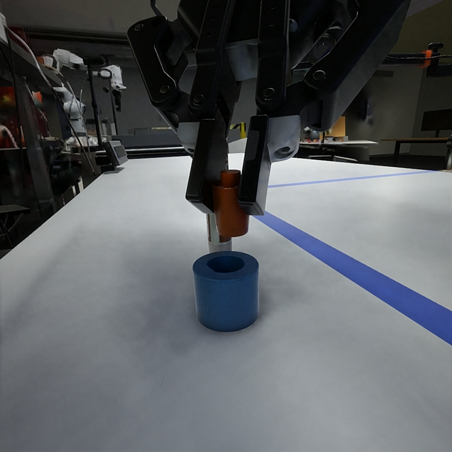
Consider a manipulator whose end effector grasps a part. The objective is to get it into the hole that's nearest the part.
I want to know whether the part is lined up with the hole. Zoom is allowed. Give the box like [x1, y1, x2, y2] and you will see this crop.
[160, 150, 310, 300]
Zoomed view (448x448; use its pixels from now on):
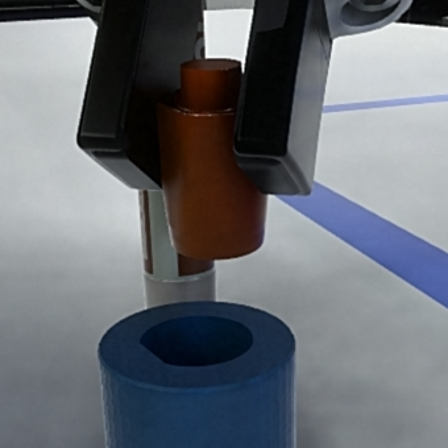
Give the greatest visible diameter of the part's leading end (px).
94
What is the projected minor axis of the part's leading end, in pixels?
38
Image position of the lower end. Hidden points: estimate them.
(217, 241)
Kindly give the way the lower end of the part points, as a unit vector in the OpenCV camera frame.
[0.04, 0.92, 0.39]
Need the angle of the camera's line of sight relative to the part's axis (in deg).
66
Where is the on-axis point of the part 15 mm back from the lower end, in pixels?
(214, 151)
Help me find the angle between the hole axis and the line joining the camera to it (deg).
64
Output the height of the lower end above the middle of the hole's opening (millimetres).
17
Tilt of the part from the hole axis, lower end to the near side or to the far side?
far side
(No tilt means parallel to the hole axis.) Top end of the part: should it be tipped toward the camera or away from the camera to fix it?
away
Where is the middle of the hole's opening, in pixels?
(196, 339)
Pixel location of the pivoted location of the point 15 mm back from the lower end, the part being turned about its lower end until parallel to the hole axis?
(214, 148)
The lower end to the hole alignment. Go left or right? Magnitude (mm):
4 mm left
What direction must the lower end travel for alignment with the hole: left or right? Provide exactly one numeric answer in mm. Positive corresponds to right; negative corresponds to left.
-4
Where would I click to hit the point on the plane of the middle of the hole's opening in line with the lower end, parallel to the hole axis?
(221, 339)
